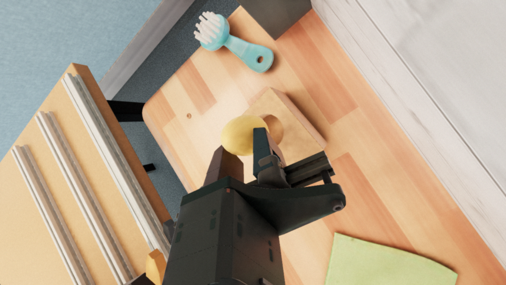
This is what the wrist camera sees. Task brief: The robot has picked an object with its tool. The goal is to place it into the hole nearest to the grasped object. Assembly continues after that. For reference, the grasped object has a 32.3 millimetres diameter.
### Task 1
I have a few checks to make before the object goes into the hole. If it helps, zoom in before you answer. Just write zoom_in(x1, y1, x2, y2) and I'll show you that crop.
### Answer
zoom_in(200, 80, 300, 180)
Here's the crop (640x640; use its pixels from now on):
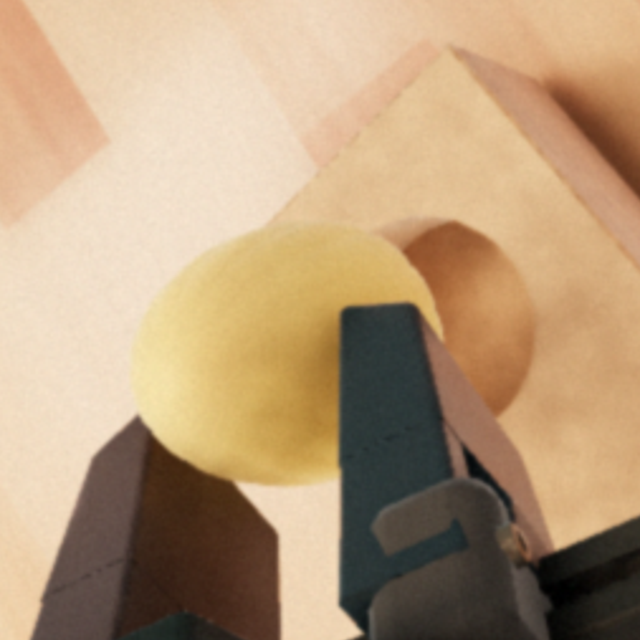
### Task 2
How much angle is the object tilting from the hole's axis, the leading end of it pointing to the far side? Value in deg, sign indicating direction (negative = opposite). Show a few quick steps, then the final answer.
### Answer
If it were straight, the object would be seen about 23° from end-on
It's seen about 20° from end-on
Its back end leans 23 - 20 = 3° to the near side, so its leading end points to the far side
So: 3
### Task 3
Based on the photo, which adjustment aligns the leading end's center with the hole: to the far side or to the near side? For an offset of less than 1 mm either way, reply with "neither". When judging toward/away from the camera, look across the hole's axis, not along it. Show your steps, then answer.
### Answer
Leading end at (319, 349), hole at (422, 331)
Gap along the axis ≈ 32.0 mm
Pushed straight in, it lands at (403, 334)
Its miss has a component of 19.7 px to the far side
Scale that way ≈ 6.49 px/mm
Offset = 19.7 / 6.49 = 3.0 mm
So: Near side
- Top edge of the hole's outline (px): (402, 217)
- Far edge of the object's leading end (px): (203, 370)
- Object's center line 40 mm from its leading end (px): (186, 374)
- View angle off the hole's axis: 19°
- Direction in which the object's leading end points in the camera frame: [0.32, -0.09, 0.94]
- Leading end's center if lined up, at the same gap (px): (341, 346)
